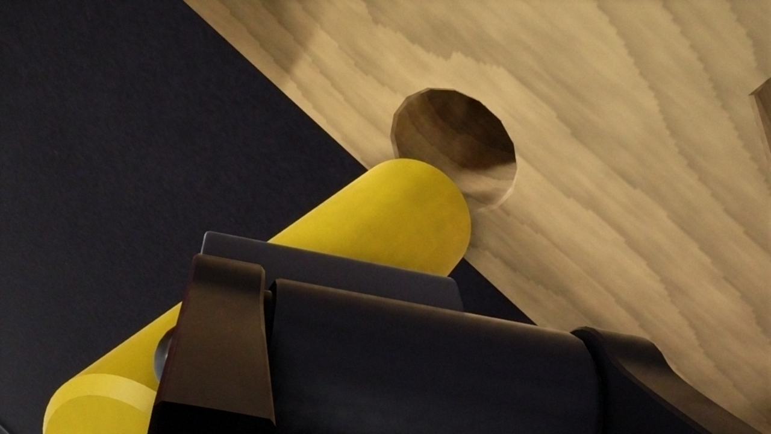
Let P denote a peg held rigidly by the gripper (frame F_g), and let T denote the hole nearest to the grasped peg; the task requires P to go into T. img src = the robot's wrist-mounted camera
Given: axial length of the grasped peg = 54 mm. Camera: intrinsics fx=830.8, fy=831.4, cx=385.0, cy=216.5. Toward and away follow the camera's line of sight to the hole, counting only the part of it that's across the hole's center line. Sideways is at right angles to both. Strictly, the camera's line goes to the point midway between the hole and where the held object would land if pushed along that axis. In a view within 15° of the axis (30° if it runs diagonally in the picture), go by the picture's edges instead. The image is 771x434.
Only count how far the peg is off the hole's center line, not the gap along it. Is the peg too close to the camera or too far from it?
Too far
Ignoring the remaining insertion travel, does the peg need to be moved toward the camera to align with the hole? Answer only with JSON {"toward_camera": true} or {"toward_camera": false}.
{"toward_camera": true}
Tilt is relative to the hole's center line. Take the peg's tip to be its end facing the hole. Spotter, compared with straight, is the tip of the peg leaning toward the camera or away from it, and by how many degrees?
Away from the camera, 17°
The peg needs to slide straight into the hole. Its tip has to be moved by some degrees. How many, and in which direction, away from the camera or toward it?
17 degrees, toward the camera.
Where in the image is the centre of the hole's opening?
(452, 152)
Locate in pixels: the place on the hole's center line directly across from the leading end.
(436, 170)
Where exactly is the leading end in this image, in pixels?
(412, 217)
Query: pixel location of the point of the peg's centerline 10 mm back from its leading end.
(380, 247)
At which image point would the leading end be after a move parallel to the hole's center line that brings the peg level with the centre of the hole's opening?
(428, 200)
